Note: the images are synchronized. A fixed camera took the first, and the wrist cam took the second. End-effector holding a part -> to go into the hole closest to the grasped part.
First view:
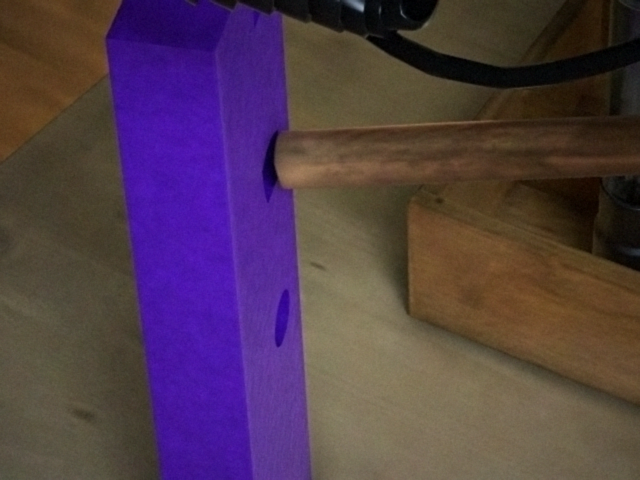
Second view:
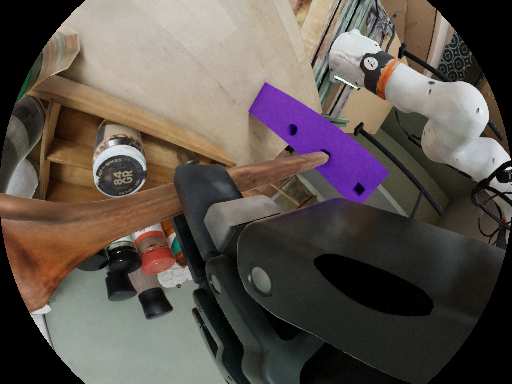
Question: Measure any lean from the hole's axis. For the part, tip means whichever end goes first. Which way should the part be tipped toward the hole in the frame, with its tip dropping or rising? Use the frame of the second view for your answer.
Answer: dropping
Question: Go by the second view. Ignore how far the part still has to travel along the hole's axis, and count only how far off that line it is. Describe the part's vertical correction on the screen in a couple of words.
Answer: Move it up
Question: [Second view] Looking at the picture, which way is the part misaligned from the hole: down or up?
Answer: Down
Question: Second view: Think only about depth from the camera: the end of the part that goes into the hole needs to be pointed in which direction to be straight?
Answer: Toward the camera
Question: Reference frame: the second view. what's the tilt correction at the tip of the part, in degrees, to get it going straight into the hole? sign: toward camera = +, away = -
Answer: +4.0°
